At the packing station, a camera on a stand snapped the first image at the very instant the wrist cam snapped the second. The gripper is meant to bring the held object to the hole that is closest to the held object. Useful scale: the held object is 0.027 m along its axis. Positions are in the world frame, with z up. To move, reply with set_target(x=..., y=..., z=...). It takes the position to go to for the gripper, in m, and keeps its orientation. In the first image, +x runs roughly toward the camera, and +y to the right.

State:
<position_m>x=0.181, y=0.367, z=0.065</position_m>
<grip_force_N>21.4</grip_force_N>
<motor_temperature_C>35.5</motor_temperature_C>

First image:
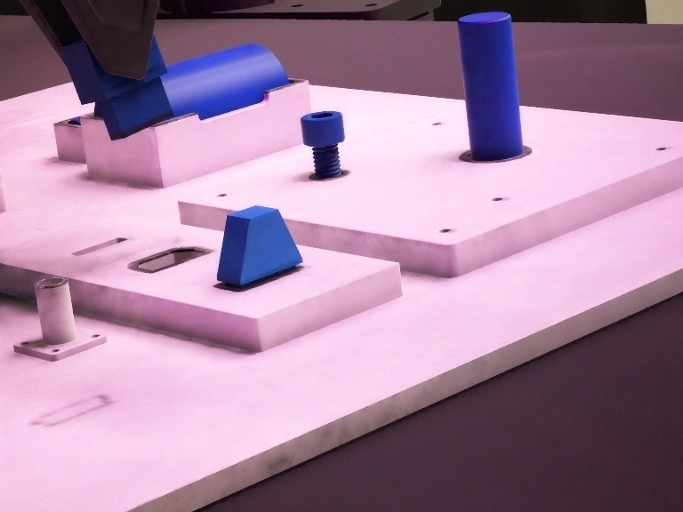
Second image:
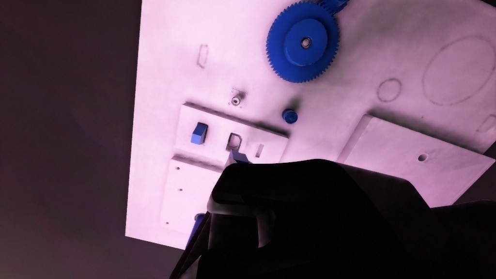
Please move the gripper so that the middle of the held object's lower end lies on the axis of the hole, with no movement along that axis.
set_target(x=0.182, y=0.370, z=0.065)
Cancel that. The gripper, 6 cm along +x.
set_target(x=0.241, y=0.367, z=0.065)
